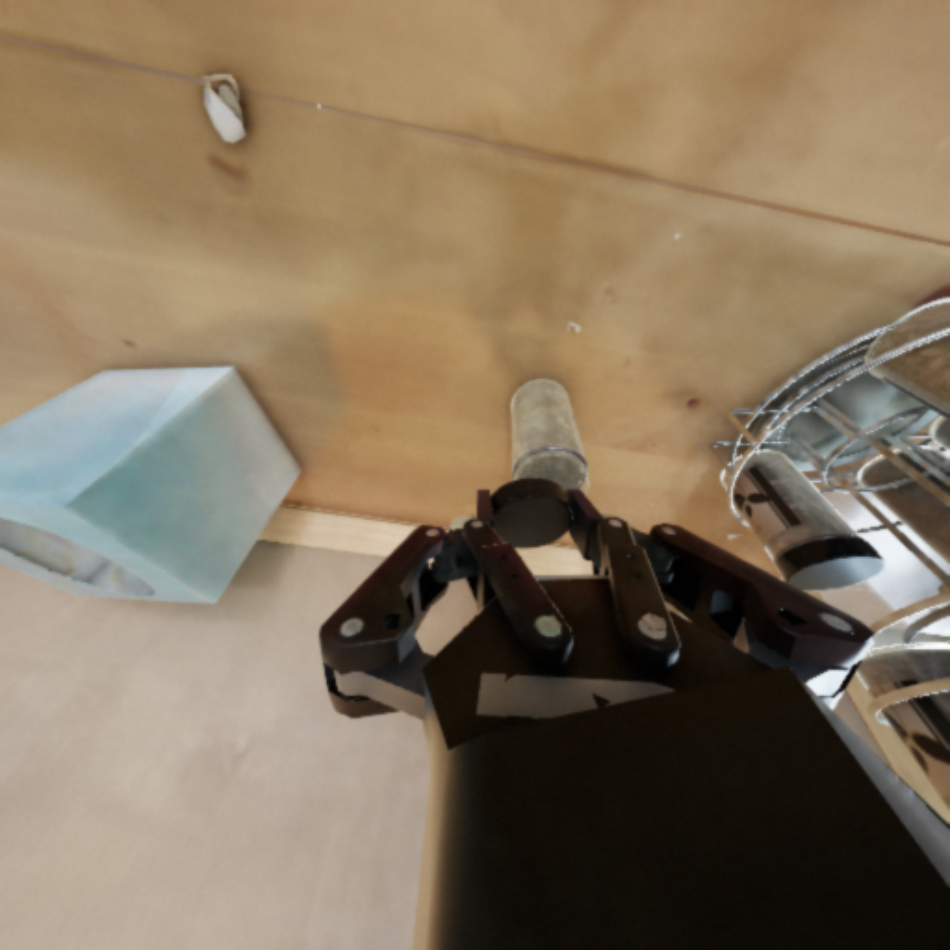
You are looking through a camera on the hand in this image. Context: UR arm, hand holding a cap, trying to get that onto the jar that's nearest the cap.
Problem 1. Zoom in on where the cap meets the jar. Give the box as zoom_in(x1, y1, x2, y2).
zoom_in(420, 410, 610, 600)
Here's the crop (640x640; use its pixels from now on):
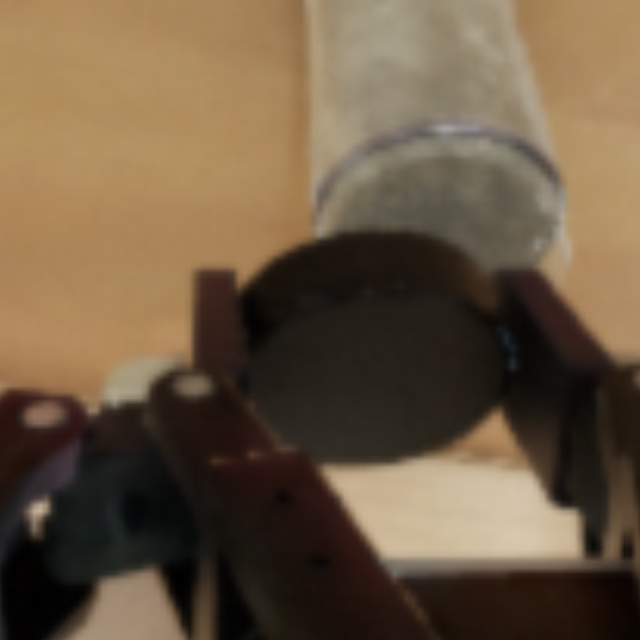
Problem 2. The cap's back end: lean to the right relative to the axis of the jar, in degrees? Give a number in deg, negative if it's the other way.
6
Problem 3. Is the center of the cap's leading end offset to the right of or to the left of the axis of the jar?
left
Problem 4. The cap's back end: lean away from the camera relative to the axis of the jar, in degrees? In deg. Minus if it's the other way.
-1
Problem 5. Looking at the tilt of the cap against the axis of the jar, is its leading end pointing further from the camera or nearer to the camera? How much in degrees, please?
further, 1°
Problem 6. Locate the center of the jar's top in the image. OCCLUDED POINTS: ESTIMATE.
[443, 270]
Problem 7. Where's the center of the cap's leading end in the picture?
[360, 327]
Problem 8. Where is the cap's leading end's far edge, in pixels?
[371, 408]
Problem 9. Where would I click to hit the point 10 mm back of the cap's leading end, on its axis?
[369, 376]
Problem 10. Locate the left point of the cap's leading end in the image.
[226, 348]
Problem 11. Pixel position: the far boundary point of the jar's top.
[447, 346]
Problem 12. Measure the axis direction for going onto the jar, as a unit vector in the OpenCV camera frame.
[0.07, -0.71, 0.70]
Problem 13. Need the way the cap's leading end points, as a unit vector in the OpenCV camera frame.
[-0.02, -0.68, 0.73]
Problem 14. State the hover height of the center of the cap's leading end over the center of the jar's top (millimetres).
9 mm
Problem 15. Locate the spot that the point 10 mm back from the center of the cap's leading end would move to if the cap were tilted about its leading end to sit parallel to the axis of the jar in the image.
[363, 377]
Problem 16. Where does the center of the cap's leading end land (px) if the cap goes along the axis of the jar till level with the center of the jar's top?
[357, 286]
